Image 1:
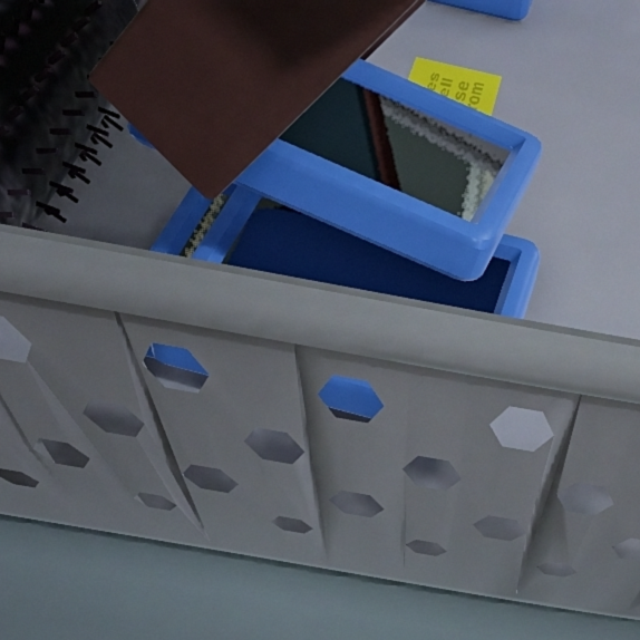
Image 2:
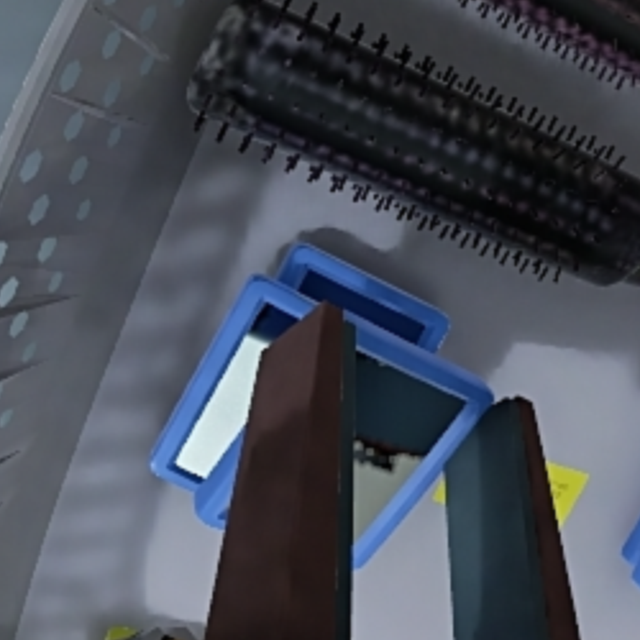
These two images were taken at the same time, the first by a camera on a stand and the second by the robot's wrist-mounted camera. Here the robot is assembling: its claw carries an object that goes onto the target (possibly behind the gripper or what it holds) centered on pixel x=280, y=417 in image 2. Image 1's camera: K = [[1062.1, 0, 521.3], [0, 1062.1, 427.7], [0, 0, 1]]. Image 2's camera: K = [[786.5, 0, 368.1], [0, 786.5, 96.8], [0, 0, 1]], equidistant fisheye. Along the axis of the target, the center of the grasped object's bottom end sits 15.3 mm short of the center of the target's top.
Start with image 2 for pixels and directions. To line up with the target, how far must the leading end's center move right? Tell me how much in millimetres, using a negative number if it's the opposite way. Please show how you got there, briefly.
Leading end at [340, 442], target at [280, 417]
Gap along the axis ≈ 15.3 mm
Pushed straight on, it lands at [329, 417]
Its miss has a component of 45.6 px right
Scale that way ≈ 4.51 px/mm
Offset = 45.6 / 4.51 = 10.1 mm
Answer: -10.1

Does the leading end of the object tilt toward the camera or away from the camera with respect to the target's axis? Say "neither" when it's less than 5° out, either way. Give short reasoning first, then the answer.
If it were straight, the object would be seen about 24° from end-on
It's seen about 40° from end-on
Its back end leans 40 - 24 = 16° away from the camera, so its leading end points toward the camera
Answer: Toward

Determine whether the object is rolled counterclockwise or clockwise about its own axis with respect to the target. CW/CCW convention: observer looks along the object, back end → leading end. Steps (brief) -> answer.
Across its leading end, its midline runs from [272, 529] to [414, 343]
Matched to the target, that would run from [275, 530] to [411, 342]
So it's rolled about 2° clockwise
Answer: Clockwise

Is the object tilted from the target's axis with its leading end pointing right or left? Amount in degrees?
Left, 2°

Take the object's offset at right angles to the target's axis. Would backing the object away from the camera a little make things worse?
Yes

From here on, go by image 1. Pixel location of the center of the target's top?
[356, 280]

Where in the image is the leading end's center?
[348, 158]

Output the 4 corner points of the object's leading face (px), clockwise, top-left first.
[118, 136], [244, 49], [533, 176], [475, 290]

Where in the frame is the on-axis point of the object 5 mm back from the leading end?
[356, 129]

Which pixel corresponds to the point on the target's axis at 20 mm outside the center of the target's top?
[360, 177]

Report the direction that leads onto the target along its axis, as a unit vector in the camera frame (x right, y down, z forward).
[-0.14, 0.63, 0.76]

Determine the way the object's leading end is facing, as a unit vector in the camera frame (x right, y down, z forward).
[-0.34, 0.73, 0.60]

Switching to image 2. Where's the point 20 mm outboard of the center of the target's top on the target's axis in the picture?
[290, 451]

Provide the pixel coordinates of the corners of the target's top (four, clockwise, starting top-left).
[258, 271], [419, 357], [303, 544], [143, 470]

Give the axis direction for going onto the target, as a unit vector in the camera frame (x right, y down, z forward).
[-0.20, 0.05, 0.98]

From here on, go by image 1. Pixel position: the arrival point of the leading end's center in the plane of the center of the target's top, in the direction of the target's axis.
[347, 235]

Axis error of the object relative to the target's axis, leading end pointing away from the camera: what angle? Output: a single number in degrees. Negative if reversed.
-9

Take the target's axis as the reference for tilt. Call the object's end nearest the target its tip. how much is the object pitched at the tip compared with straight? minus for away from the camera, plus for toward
+9°
